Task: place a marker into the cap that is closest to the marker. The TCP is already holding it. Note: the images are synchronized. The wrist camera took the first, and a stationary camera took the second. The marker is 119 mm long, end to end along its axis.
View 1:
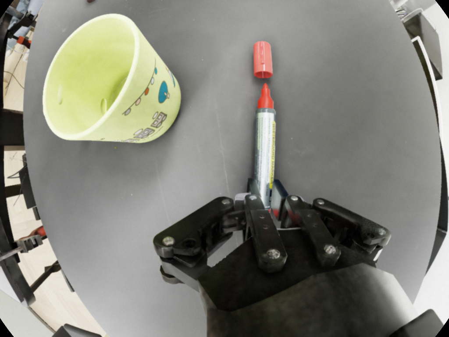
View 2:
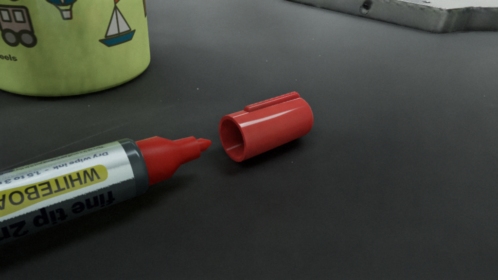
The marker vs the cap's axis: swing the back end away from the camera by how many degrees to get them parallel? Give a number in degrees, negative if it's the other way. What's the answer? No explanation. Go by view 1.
1
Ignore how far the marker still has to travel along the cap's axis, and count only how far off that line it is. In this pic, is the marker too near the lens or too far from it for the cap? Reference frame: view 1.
Too near
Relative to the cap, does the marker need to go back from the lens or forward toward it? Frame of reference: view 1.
Back from the lens, 2.5 mm.
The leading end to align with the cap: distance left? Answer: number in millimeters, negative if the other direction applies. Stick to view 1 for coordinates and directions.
1.8
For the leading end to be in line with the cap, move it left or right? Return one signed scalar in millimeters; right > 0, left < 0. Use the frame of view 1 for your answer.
-1.8
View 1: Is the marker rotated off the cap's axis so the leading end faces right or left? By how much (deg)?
0°
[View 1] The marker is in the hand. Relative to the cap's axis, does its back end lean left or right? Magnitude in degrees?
0°
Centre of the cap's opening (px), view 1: (263, 74)
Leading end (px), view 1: (265, 83)
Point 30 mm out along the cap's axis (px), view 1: (263, 104)
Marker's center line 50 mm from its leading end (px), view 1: (265, 136)
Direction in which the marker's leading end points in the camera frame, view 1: [0.03, -1.00, -0.07]
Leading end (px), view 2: (211, 142)
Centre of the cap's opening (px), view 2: (231, 139)
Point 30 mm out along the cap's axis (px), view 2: (155, 165)
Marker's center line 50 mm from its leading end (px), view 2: (54, 191)
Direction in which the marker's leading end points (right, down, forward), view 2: [0.80, -0.27, 0.53]
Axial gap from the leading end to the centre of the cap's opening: 9.7 mm
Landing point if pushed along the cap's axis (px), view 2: (234, 134)
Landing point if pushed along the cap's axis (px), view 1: (265, 73)
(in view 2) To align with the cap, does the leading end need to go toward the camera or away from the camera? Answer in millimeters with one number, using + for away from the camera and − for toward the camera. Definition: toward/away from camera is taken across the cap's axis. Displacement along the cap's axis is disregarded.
2.7
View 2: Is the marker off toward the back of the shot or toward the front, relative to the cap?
Toward the front
